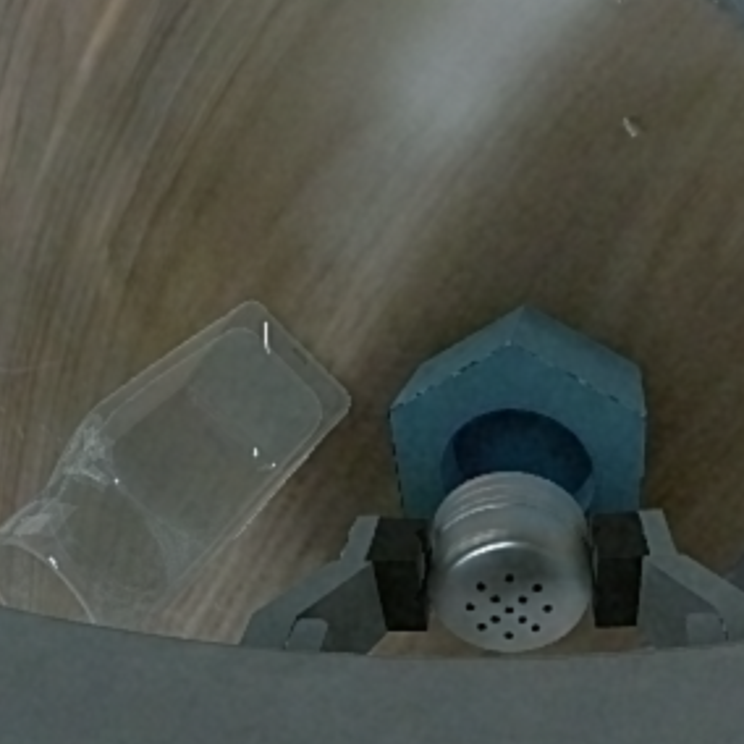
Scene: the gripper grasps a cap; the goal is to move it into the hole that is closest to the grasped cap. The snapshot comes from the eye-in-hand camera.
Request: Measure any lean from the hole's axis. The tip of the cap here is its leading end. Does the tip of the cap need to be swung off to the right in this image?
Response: Yes.

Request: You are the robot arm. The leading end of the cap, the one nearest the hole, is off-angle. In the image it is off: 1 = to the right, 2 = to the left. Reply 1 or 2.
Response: 2

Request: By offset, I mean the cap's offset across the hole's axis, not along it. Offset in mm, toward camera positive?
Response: -8.5 mm

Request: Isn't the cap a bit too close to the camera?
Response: No
